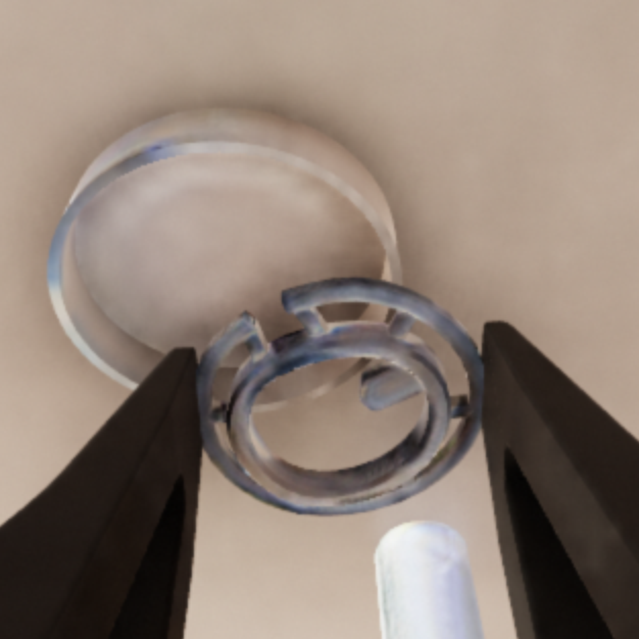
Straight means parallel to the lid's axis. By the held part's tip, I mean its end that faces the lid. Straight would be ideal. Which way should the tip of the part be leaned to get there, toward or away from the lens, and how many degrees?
Toward the lens, 4°

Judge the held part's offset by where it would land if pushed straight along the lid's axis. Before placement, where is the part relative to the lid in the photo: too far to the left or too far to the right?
It's too far to the right.

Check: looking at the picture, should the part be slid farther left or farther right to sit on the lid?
Farther left

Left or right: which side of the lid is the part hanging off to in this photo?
right

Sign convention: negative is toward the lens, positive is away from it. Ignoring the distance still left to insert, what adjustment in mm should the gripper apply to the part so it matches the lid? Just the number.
-9.5

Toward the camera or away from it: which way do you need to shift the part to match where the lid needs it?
Toward

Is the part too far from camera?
Yes
